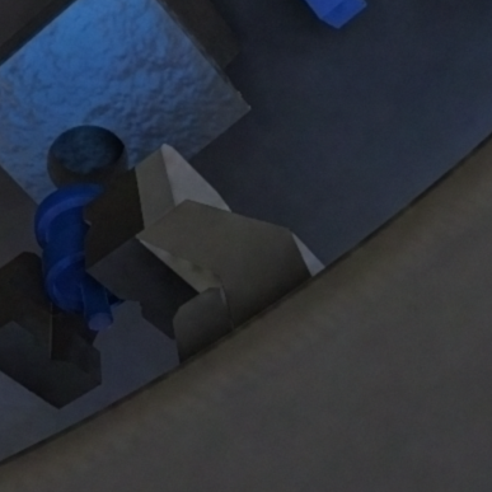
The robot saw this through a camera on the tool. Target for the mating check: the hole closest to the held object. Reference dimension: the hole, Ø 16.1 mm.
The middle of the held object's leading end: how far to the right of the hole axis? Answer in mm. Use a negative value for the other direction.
-1.0

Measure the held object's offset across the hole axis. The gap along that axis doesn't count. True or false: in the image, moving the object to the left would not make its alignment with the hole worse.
False

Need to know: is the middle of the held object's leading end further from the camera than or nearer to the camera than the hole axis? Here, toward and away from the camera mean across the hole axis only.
nearer

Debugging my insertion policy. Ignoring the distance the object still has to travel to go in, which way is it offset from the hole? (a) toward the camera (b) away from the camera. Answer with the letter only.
a

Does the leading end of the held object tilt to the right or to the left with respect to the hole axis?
left

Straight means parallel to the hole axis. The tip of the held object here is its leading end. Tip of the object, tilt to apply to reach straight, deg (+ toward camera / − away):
-14°

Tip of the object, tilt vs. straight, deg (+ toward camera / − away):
14°

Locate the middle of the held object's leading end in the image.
(79, 217)

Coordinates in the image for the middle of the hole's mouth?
(87, 163)

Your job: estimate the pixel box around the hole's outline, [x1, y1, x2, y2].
[46, 125, 128, 200]

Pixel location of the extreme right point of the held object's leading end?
(125, 214)

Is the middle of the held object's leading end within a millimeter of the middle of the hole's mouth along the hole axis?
no

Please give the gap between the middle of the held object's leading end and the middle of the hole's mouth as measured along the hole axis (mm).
25.6

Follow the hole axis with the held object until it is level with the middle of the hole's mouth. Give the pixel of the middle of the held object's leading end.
(82, 157)

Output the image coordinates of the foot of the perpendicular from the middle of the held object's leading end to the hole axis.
(86, 224)
